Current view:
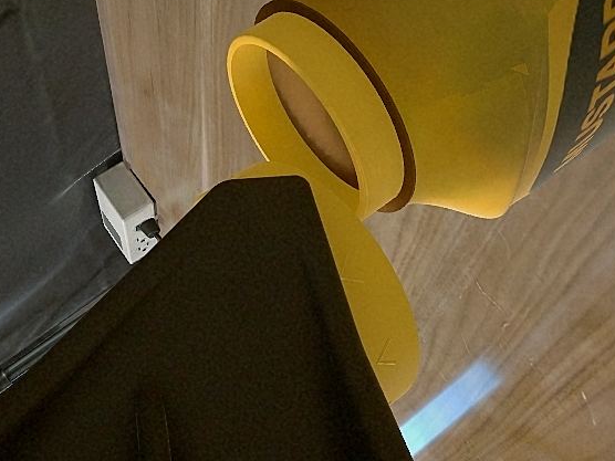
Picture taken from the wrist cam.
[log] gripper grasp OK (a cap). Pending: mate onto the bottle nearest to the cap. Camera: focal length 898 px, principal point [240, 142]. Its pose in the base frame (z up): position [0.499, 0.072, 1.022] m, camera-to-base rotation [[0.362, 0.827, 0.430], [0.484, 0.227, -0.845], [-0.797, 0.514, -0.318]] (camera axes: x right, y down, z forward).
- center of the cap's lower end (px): [319, 281]
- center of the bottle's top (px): [291, 133]
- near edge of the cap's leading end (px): [383, 250]
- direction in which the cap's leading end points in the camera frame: [0.77, -0.43, 0.46]
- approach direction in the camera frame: [0.80, -0.51, 0.32]
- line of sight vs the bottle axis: 68°
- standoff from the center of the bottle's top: 11.8 mm
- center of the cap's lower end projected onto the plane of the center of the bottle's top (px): [377, 238]
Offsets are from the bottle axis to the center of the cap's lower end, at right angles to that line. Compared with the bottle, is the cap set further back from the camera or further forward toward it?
Further forward
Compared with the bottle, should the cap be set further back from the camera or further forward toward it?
Further back
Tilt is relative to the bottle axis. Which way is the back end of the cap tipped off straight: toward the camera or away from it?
The back end is tipped toward the camera.
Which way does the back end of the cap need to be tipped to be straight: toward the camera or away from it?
The back end needs to be tipped away from the camera.
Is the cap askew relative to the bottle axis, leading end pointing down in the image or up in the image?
down
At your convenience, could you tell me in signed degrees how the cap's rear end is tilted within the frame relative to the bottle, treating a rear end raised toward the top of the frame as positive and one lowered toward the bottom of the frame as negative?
+2°
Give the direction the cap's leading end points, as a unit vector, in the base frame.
[0.13, -0.12, -0.99]
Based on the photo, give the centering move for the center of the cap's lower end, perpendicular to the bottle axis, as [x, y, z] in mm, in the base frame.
[-15.5, -15.2, 0.0]
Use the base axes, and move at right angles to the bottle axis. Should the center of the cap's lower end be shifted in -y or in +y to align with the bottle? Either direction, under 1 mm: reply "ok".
-y
